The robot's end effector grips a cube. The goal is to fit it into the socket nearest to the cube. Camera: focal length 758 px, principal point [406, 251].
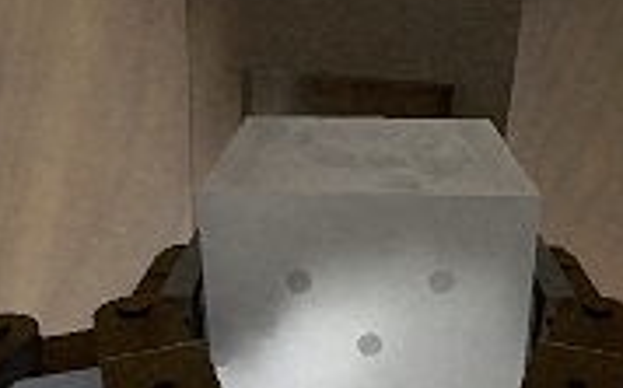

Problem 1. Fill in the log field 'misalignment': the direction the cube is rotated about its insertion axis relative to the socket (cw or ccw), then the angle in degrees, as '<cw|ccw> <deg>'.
ccw 3

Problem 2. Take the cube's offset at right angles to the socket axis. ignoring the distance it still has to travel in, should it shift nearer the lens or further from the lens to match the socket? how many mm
nearer the lens, 4.6 mm

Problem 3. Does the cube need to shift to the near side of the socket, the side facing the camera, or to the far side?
near

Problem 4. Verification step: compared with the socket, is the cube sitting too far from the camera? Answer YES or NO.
YES

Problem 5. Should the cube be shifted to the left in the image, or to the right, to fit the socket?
It should be shifted to the left.

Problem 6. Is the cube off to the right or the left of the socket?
It's off to the right.

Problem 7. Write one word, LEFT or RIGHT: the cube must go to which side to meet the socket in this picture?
LEFT
